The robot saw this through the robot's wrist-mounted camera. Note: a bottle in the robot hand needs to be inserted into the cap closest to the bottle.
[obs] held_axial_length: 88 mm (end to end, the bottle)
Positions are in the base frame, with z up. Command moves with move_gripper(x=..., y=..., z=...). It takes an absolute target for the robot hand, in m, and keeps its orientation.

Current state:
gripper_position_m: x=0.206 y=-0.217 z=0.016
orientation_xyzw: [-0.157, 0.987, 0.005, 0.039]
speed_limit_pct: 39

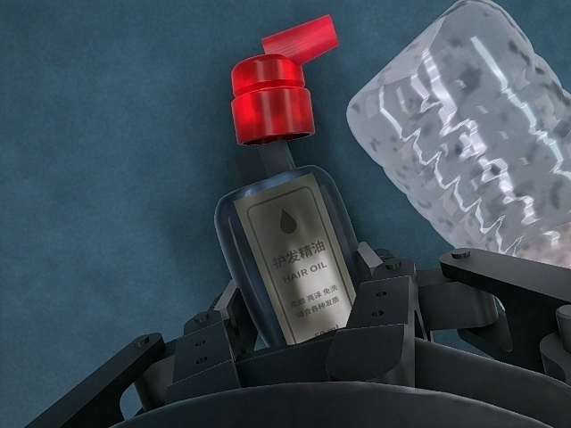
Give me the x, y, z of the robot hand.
x=0.206 y=-0.217 z=0.016
